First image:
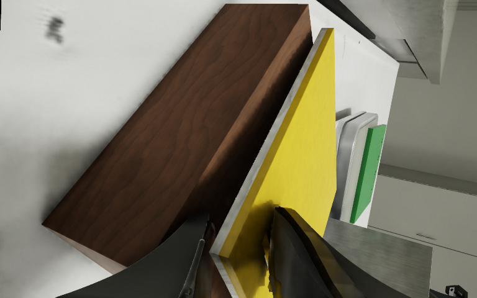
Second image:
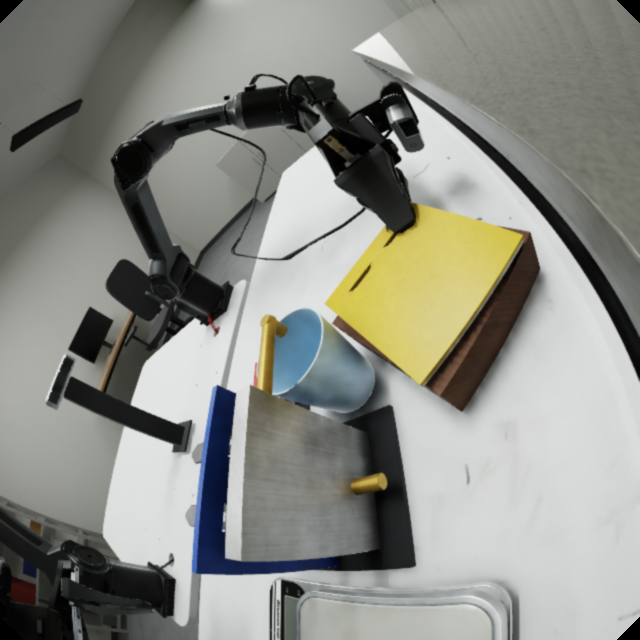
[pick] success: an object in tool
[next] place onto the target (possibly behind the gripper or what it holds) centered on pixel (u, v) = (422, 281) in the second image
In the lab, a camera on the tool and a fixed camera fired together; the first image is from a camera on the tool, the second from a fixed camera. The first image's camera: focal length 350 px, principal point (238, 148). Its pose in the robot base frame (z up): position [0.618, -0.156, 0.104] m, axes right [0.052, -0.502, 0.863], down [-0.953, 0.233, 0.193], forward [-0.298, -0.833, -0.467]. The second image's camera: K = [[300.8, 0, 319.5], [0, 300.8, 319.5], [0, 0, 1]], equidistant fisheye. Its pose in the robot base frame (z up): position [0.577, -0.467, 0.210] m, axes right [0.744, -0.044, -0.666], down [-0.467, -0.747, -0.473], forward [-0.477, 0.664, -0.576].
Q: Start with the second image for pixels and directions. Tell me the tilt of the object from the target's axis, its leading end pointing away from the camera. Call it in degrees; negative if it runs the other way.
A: 4

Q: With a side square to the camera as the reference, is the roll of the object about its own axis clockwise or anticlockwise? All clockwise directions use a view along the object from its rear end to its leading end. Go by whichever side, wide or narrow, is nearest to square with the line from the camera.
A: anticlockwise

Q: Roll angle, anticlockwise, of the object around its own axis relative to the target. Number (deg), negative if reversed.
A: -6

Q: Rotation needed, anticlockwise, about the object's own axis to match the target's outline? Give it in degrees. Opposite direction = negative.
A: 6

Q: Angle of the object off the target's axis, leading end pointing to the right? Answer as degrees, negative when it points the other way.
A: -1
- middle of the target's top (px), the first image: (277, 199)
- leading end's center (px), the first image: (295, 205)
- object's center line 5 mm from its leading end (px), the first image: (305, 207)
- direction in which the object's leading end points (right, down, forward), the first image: [-0.90, -0.15, 0.41]
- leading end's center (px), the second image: (416, 276)
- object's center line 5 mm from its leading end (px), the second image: (413, 272)
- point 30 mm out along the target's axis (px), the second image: (403, 258)
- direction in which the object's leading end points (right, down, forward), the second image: [0.64, 0.43, 0.64]
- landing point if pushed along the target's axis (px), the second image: (421, 283)
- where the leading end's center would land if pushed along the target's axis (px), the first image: (278, 200)

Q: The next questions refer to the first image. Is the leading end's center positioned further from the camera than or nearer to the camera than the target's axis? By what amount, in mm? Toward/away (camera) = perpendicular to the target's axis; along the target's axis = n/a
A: 1 mm further
